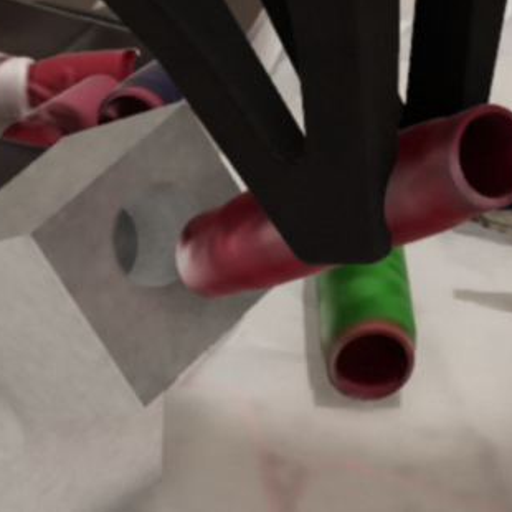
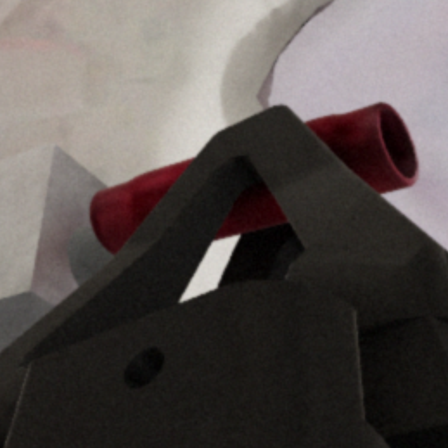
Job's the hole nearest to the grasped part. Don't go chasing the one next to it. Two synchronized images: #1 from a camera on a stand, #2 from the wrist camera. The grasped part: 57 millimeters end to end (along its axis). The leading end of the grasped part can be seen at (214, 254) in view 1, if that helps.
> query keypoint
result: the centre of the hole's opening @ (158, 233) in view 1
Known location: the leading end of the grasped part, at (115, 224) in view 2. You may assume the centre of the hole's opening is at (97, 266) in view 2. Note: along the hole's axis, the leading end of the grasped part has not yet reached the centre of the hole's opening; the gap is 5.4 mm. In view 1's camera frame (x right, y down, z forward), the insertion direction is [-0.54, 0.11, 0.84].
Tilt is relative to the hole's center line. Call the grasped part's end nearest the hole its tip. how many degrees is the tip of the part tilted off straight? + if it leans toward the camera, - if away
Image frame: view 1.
+2°

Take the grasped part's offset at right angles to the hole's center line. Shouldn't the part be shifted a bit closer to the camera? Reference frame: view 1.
Yes

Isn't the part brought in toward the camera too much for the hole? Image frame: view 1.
No

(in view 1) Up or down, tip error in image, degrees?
Down 5°
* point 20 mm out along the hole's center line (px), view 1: (242, 215)
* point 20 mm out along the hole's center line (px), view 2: (187, 241)
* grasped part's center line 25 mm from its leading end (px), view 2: (225, 192)
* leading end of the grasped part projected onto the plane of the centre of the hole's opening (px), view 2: (92, 231)
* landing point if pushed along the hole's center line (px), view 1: (192, 258)

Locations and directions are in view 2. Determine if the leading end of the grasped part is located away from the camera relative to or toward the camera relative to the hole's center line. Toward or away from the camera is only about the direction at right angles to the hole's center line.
away

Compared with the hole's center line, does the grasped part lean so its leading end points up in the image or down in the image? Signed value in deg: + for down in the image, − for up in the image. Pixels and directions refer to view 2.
-1

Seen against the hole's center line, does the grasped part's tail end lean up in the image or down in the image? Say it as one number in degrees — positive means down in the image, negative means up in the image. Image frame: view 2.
1
